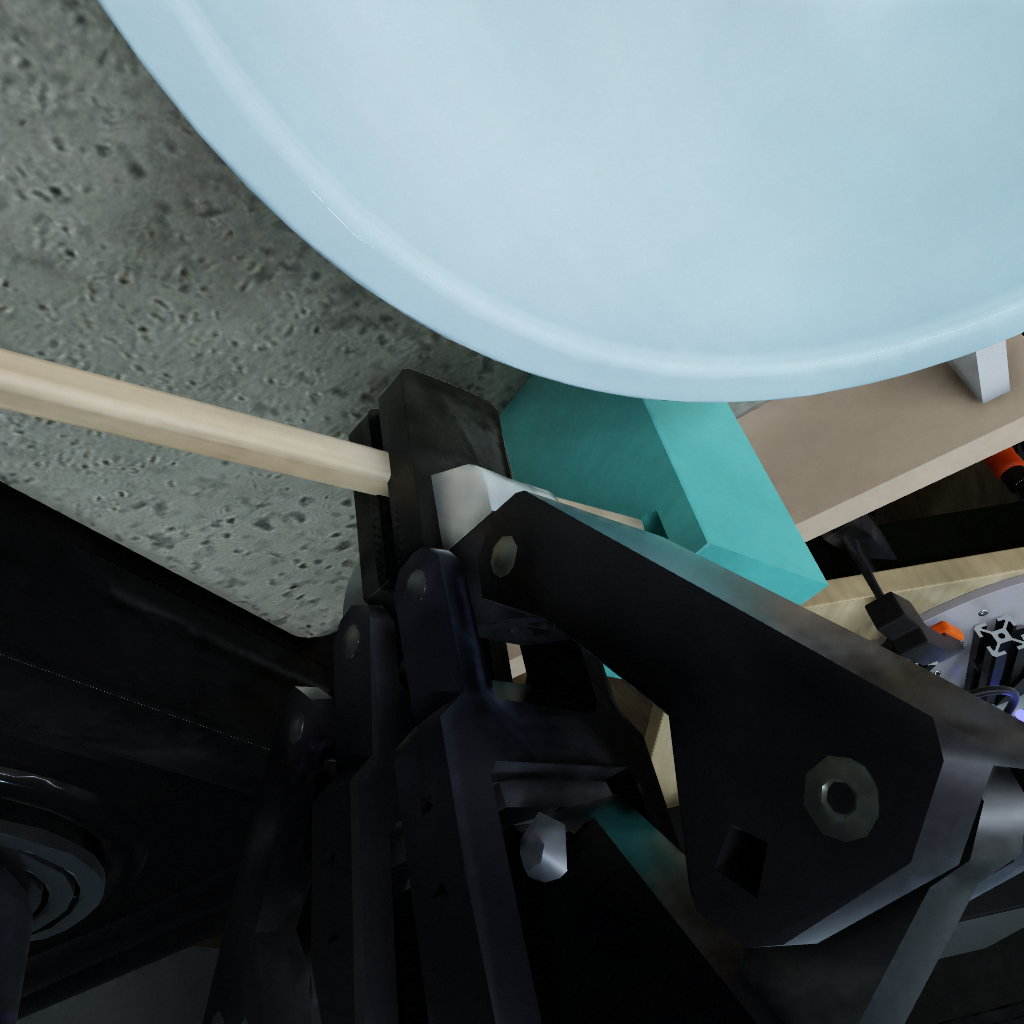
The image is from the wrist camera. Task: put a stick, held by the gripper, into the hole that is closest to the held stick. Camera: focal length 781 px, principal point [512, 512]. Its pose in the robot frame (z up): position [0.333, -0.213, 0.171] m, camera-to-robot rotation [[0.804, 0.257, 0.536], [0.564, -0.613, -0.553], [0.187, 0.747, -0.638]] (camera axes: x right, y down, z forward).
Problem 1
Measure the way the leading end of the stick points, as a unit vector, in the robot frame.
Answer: [0.99, -0.02, -0.11]

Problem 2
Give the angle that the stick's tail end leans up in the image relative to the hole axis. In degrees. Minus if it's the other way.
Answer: -3

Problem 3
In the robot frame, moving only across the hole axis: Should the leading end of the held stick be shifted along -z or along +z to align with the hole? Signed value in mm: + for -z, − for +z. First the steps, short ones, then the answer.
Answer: Move down in the image ≈ -0.3 mm, along [0.00, -0.77, 0.64]
Move farther from the camera ≈ -2.4 mm, along [0.00, -0.64, -0.77]
z: -0.3 × 0.64 + -2.4 × -0.77 = 1.7 mm
So: -1.7

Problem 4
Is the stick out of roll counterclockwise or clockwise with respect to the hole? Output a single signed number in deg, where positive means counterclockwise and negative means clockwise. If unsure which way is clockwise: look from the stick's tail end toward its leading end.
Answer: -6

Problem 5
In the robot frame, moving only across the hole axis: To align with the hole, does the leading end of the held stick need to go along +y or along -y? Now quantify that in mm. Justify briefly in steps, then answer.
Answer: Move down in the image ≈ -0.3 mm, along [0.00, -0.77, 0.64]
Move farther from the camera ≈ -2.4 mm, along [0.00, -0.64, -0.77]
y: -0.3 × -0.77 + -2.4 × -0.64 = 1.8 mm
So: +y, 1.8 mm

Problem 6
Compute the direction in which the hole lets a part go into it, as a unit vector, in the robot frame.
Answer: [1.00, 0.00, 0.00]

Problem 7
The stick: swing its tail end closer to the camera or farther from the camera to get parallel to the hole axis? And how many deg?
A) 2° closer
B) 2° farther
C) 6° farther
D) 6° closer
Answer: C

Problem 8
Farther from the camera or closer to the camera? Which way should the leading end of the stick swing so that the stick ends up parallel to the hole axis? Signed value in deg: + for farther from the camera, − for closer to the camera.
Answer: -6
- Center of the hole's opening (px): [646, 539]
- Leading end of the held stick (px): [635, 537]
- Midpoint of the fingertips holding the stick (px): [424, 416]
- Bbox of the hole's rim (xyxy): [623, 506, 670, 573]
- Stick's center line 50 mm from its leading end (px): [446, 490]
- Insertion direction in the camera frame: [0.80, 0.26, 0.54]
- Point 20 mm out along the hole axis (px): [574, 515]

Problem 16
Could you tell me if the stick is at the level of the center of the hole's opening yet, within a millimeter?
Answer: Yes
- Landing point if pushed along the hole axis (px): [638, 538]
